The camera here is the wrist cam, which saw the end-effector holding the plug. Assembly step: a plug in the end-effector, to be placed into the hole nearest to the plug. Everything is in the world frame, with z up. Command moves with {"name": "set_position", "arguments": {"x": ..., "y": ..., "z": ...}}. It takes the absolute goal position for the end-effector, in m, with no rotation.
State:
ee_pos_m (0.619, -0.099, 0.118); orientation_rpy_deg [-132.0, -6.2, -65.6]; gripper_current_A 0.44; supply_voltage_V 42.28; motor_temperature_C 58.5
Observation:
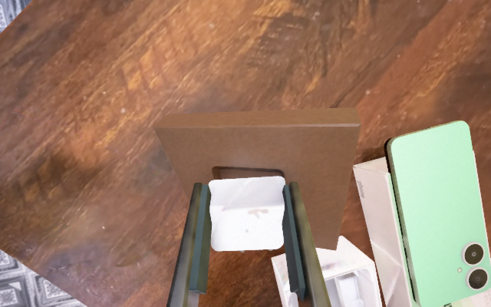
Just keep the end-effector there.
{"name": "set_position", "arguments": {"x": 0.619, "y": -0.099, "z": 0.118}}
